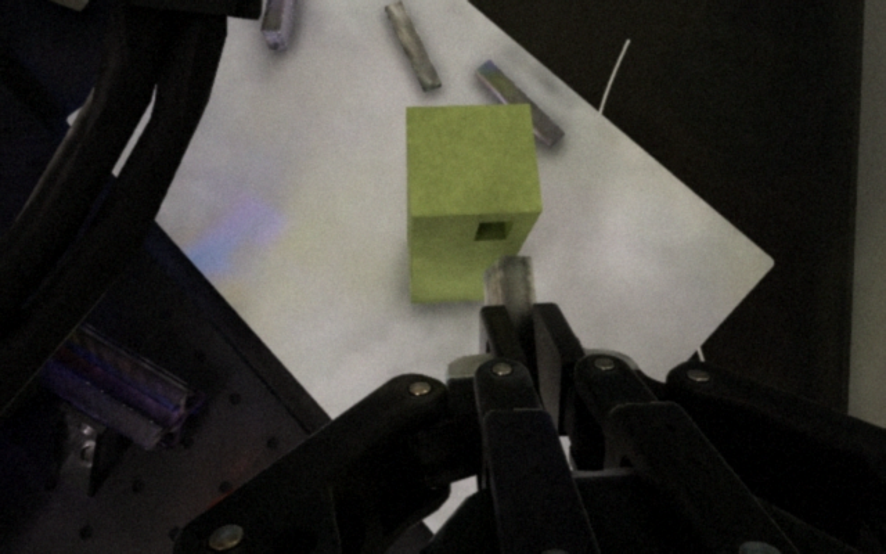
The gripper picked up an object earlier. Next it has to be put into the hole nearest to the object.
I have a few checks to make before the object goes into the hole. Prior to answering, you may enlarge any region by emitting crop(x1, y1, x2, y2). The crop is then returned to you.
crop(450, 200, 590, 340)
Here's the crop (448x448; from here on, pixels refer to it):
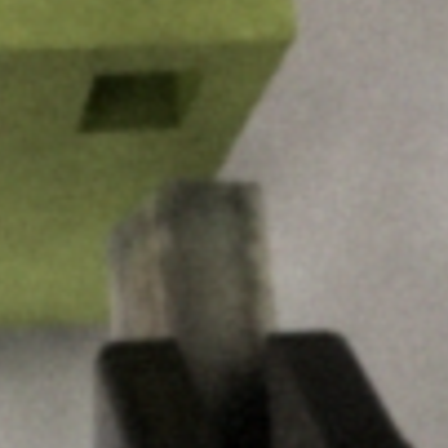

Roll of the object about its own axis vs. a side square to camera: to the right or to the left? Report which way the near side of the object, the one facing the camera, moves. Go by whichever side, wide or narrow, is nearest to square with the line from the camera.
right

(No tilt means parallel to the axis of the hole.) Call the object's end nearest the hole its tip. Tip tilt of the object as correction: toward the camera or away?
As correction, the tip should be tilted 5° toward the camera.

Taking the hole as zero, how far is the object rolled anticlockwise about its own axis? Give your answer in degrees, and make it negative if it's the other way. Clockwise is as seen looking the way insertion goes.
-15

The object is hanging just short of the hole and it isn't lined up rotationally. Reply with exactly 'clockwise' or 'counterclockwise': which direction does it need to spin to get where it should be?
counterclockwise

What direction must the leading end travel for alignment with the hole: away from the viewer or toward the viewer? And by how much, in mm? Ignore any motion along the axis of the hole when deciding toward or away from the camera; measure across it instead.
toward, 3.2 mm

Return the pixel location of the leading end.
(180, 206)

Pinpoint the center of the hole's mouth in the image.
(139, 102)

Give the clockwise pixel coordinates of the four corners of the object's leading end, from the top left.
(104, 231), (167, 171), (261, 179), (192, 238)

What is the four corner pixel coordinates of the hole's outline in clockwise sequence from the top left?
(95, 74), (208, 69), (179, 129), (76, 133)

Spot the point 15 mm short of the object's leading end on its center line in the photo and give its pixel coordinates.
(194, 352)

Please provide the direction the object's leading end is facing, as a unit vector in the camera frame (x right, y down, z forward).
[-0.05, -0.93, 0.35]

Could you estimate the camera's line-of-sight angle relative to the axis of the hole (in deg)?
70°

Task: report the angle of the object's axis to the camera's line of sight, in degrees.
68°

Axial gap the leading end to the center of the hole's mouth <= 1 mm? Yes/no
no

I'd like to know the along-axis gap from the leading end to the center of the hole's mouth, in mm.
10.0 mm

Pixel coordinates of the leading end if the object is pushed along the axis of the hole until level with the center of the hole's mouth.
(171, 110)

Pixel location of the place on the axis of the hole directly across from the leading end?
(148, 200)
